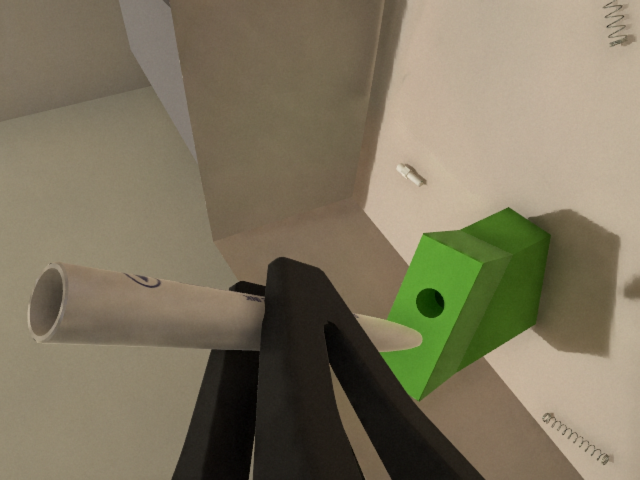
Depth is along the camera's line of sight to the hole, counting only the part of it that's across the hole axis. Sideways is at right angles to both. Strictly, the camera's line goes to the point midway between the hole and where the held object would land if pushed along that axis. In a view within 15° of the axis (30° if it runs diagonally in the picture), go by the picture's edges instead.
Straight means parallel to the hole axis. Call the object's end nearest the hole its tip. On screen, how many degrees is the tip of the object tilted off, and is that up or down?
14°, down
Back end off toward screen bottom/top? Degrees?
Toward screen top, 14°
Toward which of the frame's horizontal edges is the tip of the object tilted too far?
Toward the bottom edge
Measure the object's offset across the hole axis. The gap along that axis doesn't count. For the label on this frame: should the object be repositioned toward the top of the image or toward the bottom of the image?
Top
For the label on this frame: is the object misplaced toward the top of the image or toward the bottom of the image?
Bottom
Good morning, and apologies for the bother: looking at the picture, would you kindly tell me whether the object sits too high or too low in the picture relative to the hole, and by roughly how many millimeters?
Too low, by 8.1 mm
